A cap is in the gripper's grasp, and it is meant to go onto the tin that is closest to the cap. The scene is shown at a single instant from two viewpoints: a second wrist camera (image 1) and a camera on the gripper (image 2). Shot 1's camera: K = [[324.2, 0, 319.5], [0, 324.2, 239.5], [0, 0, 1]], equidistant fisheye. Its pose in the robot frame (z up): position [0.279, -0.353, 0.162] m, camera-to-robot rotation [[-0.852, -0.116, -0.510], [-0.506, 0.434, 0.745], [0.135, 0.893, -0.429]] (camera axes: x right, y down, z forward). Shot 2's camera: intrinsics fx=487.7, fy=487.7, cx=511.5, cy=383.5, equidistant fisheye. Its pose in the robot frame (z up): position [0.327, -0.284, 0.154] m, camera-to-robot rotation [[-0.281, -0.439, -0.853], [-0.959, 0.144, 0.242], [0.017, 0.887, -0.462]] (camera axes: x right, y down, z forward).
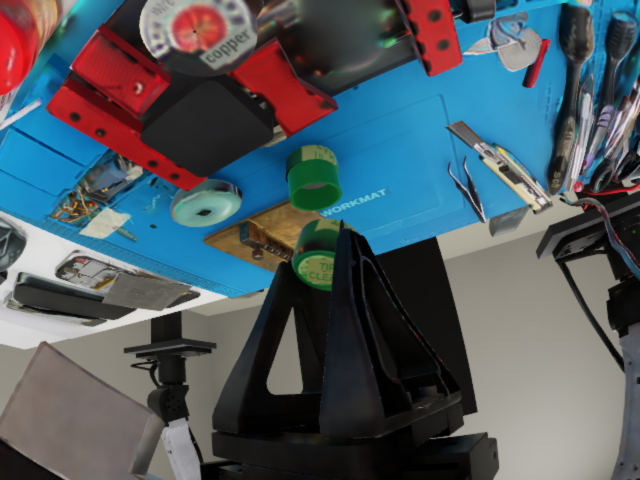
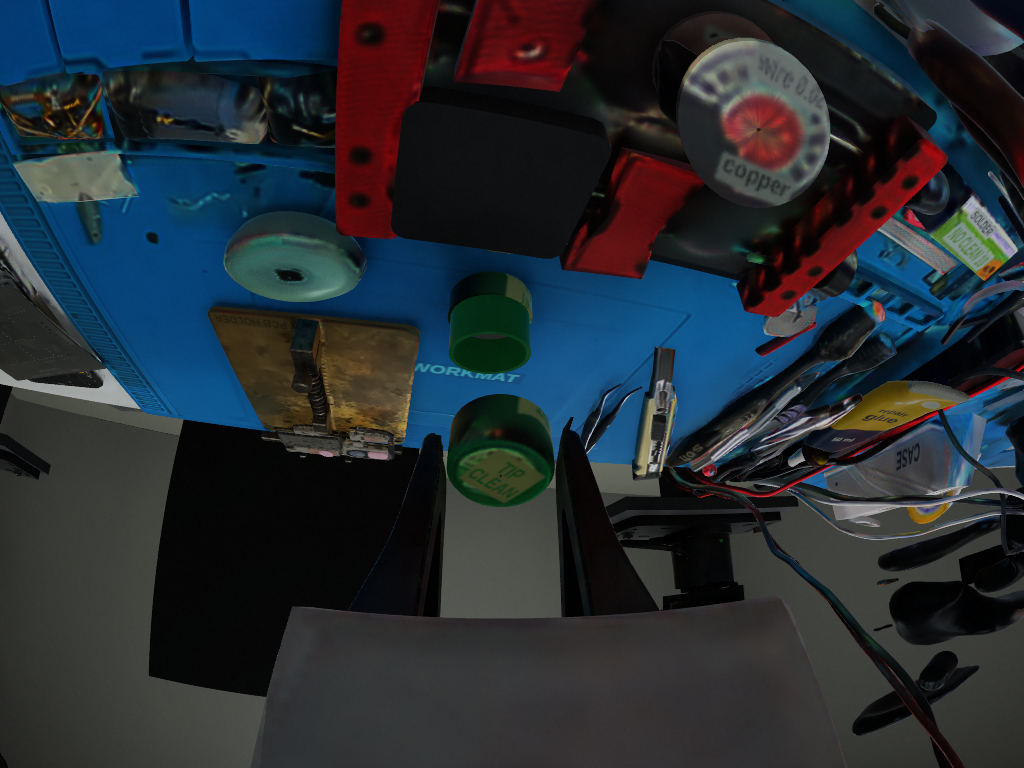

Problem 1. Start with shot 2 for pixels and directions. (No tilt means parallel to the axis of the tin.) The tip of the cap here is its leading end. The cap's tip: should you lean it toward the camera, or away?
toward
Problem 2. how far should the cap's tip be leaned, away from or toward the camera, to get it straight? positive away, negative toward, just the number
-26.8°
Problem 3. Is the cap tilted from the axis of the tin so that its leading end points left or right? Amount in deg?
right, 0.6 deg
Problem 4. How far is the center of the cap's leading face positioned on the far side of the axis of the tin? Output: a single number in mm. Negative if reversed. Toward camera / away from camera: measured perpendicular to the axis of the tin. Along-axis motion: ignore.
2
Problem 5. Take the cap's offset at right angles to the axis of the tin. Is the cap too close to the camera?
No.
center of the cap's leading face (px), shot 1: (331, 243)
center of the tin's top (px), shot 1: (316, 197)
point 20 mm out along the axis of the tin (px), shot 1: (321, 232)
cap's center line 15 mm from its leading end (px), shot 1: (325, 268)
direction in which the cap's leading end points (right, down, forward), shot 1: [0.18, -0.69, 0.70]
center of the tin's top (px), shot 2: (489, 354)
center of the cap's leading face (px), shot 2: (500, 434)
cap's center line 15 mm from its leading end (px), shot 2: (500, 470)
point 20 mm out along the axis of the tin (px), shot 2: (489, 411)
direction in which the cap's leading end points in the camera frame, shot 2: [-0.02, -0.58, 0.81]
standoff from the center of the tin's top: 27 mm
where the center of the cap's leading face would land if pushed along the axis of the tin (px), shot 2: (500, 356)
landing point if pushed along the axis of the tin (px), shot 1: (322, 195)
